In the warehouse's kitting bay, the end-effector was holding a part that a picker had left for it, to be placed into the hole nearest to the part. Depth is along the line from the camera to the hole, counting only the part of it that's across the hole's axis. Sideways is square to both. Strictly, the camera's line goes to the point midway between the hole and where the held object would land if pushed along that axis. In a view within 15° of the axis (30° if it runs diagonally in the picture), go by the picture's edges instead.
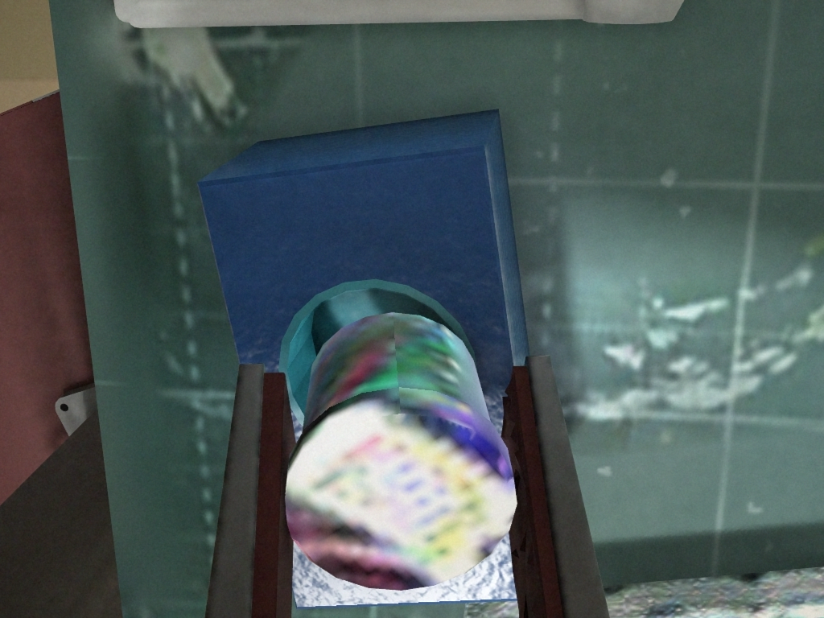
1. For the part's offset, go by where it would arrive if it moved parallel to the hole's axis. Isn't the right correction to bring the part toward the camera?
No

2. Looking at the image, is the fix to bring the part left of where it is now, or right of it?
The fix is to bring it left.

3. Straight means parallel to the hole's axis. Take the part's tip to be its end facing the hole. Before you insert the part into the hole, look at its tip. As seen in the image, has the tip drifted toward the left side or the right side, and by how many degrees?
The left side, 14 degrees

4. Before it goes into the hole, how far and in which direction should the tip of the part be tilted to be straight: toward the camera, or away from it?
6° away from the camera
